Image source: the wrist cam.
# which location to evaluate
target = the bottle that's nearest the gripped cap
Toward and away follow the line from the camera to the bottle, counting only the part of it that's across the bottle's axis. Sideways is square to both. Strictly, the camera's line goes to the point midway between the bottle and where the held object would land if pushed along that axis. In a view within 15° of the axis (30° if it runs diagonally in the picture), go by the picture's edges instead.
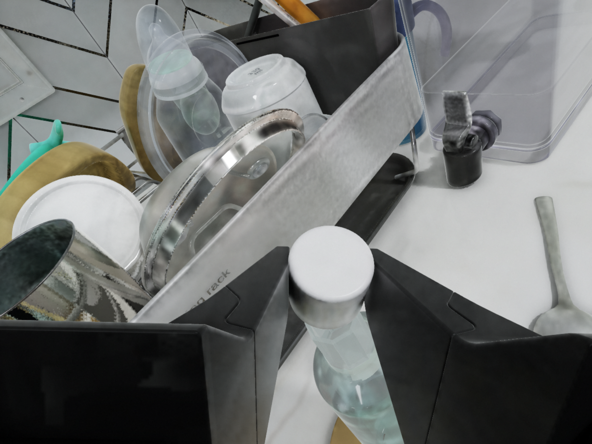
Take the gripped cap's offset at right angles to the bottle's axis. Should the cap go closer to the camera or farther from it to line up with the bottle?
Closer

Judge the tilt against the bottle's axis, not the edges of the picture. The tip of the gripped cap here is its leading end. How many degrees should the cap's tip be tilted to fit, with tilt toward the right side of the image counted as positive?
15.0°

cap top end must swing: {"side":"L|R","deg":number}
{"side":"L","deg":15.0}

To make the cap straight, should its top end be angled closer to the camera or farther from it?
It should be angled farther from the camera.

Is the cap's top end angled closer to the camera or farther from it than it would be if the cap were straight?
It's angled closer to the camera.

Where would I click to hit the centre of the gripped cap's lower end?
[325, 292]

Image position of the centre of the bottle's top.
[331, 317]

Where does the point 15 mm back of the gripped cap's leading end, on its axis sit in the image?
[329, 270]

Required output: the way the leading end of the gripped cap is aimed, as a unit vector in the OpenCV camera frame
[0.00, 0.57, 0.82]

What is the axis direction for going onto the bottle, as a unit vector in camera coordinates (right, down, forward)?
[0.39, 0.69, 0.61]

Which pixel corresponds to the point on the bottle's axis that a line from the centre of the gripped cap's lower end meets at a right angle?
[324, 305]

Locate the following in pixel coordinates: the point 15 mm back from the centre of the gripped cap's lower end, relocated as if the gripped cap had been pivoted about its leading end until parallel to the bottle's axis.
[307, 262]

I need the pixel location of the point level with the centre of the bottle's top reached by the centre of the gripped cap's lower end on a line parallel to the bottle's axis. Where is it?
[332, 304]
